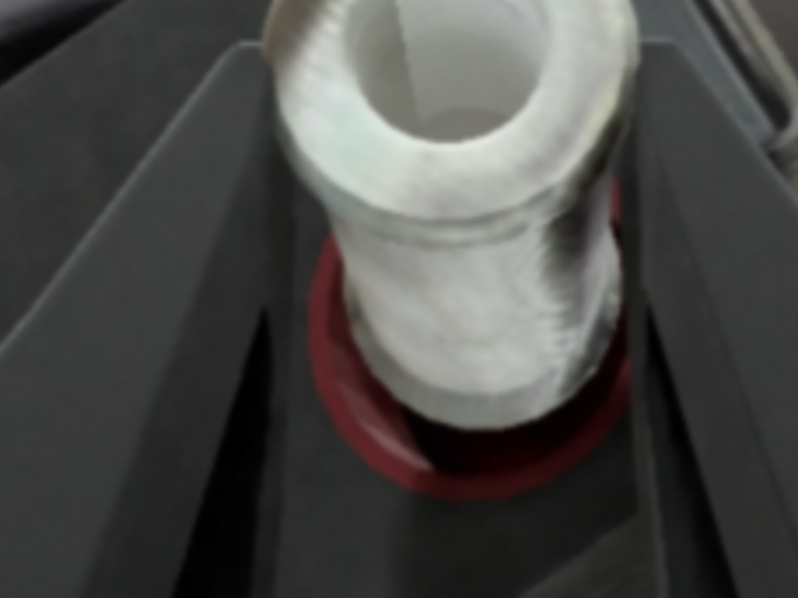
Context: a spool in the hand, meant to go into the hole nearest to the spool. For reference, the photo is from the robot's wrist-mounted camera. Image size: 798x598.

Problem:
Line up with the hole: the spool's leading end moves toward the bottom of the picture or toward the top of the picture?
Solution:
Up
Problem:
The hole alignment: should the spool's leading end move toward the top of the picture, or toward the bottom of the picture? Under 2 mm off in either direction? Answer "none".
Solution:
none
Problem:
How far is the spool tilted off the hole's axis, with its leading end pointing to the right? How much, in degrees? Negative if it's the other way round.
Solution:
-15
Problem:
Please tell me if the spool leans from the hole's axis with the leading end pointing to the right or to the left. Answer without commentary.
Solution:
Left
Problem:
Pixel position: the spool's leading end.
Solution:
(483, 286)
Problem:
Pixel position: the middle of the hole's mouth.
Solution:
(477, 302)
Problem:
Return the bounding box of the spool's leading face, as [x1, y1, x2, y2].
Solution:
[347, 153, 620, 430]
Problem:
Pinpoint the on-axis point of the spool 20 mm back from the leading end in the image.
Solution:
(468, 209)
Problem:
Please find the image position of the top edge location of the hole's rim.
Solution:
(474, 144)
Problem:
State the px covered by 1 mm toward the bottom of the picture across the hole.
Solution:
12.1
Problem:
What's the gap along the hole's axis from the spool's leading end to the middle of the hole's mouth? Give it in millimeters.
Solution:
9.2 mm
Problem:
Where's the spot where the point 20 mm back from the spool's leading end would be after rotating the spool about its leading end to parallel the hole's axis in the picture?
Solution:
(397, 209)
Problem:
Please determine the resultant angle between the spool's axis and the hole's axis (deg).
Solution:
15
